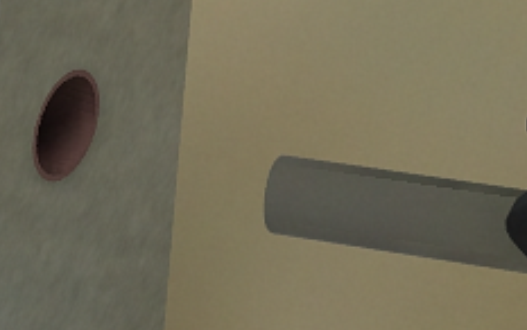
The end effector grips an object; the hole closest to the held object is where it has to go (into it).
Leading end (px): [274, 193]
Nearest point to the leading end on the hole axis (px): [261, 190]

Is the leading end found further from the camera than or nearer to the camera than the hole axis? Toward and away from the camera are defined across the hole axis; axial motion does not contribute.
Further

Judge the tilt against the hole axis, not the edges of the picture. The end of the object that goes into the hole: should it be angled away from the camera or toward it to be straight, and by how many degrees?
Away from the camera, 9°

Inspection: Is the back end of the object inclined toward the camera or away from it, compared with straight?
The back end is inclined 9° away from the camera.
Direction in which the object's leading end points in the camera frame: [-0.91, -0.12, 0.39]
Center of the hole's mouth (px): [66, 125]

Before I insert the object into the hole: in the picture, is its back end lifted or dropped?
Lifted

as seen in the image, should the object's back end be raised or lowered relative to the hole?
it should be lowered.
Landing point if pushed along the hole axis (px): [81, 129]
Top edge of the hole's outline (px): [83, 76]
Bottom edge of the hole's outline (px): [50, 175]
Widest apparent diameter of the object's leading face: 80 px
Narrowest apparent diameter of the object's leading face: 22 px
